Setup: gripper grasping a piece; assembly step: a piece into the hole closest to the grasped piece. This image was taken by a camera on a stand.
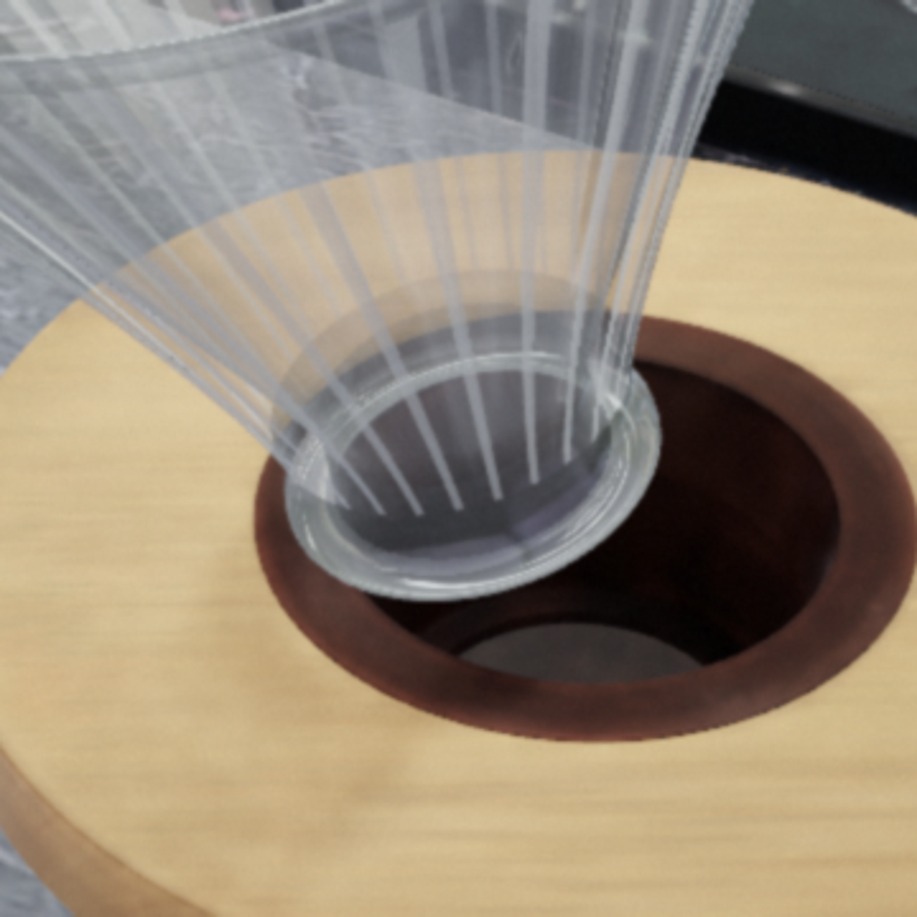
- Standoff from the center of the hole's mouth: 12.9 mm
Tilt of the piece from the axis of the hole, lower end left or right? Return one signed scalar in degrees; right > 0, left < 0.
13
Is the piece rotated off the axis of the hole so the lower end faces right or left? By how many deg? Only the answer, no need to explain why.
Right, 13°
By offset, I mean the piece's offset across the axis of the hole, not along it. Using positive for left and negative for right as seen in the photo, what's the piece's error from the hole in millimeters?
+10.1 mm
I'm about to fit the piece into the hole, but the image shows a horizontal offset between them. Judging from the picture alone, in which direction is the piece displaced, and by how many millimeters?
Left, 10.1 mm.
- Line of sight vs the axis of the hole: 50°
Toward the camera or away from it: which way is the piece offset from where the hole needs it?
Toward
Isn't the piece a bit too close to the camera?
Yes
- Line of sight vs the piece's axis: 50°
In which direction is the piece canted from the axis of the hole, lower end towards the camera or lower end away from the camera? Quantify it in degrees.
Away, 3°
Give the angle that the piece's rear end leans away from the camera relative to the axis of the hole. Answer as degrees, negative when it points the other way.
-3
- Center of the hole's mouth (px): [586, 508]
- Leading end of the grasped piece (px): [474, 471]
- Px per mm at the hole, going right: 10.8
